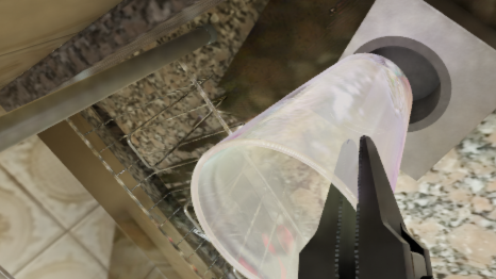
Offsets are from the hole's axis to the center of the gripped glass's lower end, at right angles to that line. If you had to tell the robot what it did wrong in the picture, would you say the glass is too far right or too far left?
I'd say it's too far left.

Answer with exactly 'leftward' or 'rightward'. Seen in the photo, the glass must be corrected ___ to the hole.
rightward

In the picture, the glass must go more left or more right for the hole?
More right

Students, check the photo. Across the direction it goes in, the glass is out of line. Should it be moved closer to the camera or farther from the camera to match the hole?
Farther

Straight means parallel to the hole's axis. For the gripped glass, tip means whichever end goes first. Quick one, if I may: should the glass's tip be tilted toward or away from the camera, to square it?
Toward

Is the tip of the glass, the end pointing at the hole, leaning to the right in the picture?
Yes

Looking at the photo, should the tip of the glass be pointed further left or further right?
It should be pointed further left.
